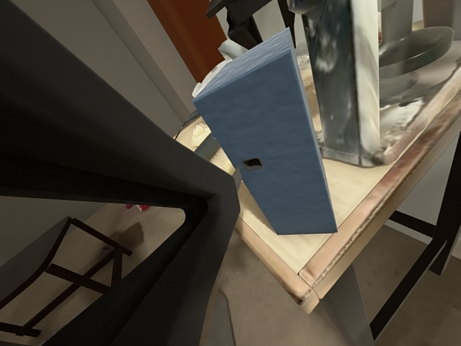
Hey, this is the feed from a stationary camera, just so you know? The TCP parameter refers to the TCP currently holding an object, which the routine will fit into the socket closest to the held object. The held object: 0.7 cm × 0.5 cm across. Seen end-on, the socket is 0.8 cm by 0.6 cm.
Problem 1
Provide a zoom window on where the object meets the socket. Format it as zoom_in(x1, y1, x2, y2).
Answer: zoom_in(190, 110, 290, 210)
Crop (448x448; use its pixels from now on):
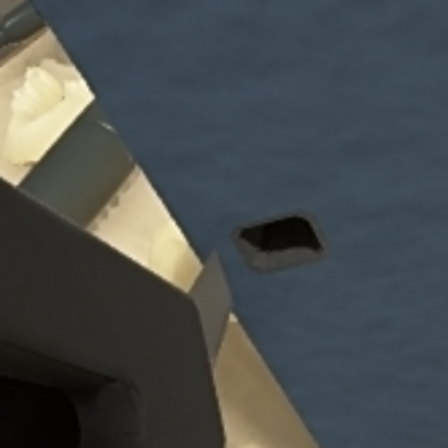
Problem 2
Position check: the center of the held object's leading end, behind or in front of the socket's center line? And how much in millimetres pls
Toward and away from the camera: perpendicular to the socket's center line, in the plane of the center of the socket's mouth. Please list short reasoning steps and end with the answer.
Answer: Leading end at (218, 248), socket at (280, 243)
Gap along the axis ≈ 0.9 mm
Pushed straight in, it lands at (219, 242)
Its miss has a component of 13.3 px away from the viewer
Scale that way ≈ 6.97 px/mm
Offset = 13.3 / 6.97 = 1.9 mm
Final answer: 1.9 mm behind
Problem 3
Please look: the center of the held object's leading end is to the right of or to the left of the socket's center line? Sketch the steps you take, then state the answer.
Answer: Leading end at (218, 248), socket at (280, 243)
Gap along the axis ≈ 0.9 mm
Pushed straight in, it lands at (219, 242)
Its miss has a component of 58.6 px to the left
Scale that way ≈ 9.46 px/mm
Offset = 58.6 / 9.46 = 6.2 mm
Final answer: left
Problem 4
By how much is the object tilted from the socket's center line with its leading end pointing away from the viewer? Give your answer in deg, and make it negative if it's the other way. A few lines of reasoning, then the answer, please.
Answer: Leading end at (218, 248)
10 mm back along its center line: (197, 322)
If it were straight, that would be at (198, 315)
The difference has a component of 7.8 px away from the viewer
At about 6.73 px/mm, that's 7.8 / 6.73 = 1.2 mm
Its rear end leans asin(1.2 / 10) = 7° that way, so its leading end points toward the viewer
Final answer: -7
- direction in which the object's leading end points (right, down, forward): [0.23, -0.76, 0.60]
